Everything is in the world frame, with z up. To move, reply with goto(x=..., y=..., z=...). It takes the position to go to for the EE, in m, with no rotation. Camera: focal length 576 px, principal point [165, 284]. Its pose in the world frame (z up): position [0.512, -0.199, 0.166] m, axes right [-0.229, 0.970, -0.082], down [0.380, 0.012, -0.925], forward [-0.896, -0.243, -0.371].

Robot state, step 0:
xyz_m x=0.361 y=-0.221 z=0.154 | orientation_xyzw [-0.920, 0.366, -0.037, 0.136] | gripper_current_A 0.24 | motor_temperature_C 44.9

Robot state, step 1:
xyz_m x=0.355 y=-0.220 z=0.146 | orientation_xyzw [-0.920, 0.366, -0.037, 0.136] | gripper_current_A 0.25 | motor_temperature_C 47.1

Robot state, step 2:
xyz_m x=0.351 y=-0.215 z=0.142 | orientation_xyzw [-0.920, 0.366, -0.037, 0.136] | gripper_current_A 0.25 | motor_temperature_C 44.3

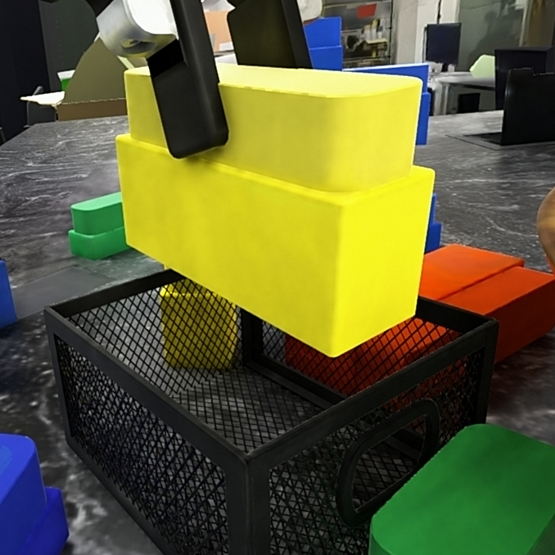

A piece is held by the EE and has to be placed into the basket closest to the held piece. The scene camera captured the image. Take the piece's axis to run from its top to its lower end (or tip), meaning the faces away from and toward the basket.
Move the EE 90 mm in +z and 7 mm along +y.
goto(x=0.351, y=-0.208, z=0.232)

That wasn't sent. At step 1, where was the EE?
x=0.355 y=-0.220 z=0.146

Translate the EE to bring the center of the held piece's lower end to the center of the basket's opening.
goto(x=0.345, y=-0.216, z=0.125)
